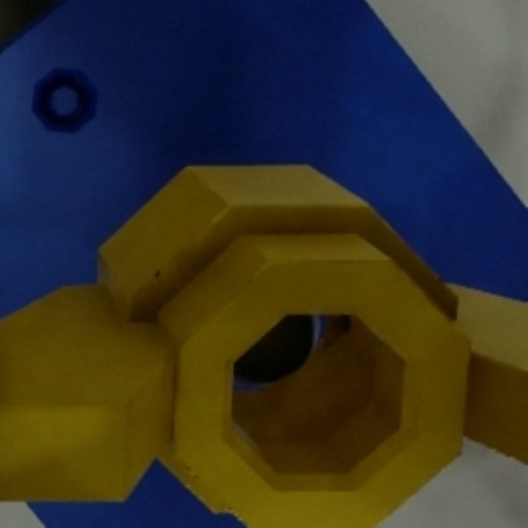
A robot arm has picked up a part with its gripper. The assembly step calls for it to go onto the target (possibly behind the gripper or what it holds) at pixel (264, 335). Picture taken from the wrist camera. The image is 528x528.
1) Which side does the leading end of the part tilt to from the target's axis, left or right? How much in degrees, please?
2° left
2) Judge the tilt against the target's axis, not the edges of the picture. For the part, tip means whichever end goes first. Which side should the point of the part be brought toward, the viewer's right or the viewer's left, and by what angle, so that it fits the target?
The viewer's right, 2°
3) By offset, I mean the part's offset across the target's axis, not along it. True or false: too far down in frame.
False
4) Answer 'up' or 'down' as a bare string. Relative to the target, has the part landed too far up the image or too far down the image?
up
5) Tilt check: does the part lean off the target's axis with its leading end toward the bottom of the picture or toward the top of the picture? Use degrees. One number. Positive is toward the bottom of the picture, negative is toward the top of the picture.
-5
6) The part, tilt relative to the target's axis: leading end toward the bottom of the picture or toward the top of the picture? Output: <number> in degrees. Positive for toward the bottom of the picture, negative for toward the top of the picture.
-5
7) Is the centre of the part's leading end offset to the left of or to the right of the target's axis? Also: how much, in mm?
4.3 mm left
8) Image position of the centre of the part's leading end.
[238, 303]
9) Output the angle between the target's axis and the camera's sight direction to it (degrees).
22
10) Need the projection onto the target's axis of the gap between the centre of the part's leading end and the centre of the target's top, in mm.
4.1
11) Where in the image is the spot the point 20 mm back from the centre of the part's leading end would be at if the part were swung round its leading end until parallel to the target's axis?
[289, 354]
